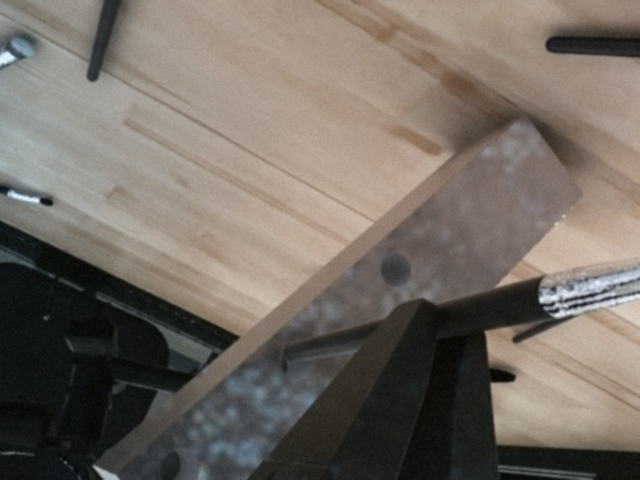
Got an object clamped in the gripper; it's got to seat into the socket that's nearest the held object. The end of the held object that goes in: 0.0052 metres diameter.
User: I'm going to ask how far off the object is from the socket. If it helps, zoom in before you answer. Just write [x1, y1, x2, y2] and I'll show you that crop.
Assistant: [250, 280, 350, 380]
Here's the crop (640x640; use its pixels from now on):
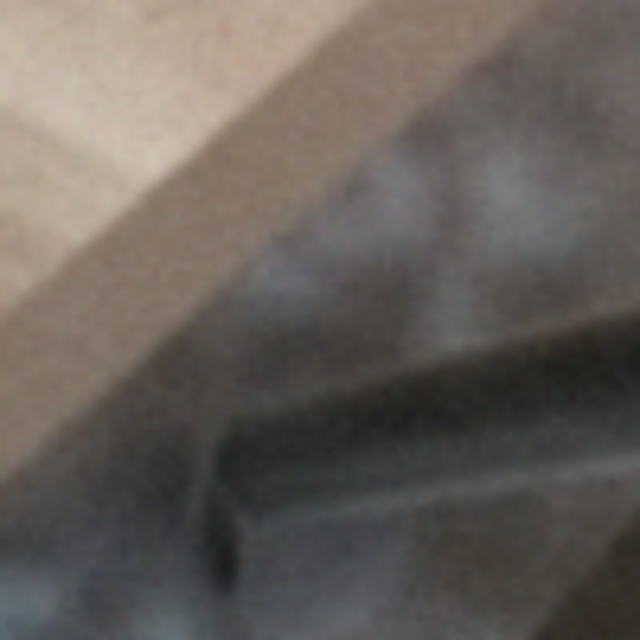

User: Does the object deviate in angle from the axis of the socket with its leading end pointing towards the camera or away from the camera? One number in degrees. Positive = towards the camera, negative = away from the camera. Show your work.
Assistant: If it were straight, the object would be seen about 21° from end-on
It's seen about 21° from end-on
Its rear end leans 21 - 21 = 0°
=> 0

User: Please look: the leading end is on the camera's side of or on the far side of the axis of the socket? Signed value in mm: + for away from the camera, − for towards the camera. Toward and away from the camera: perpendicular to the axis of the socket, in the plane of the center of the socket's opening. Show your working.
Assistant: Leading end at (249, 467), socket at (303, 518)
Gap along the axis ≈ 1.0 mm
Pushed straight in, it lands at (241, 469)
Its miss has a component of 51.3 px towards the camera
Scale that way ≈ 22.44 px/mm
Offset = 51.3 / 22.44 = 2.3 mm
=> -2.3

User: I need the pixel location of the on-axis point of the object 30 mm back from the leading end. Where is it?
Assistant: (543, 403)

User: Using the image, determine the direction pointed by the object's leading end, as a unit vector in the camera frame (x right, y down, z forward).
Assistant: [-0.39, 0.21, 0.90]

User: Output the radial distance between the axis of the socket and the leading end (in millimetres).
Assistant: 3.4 mm
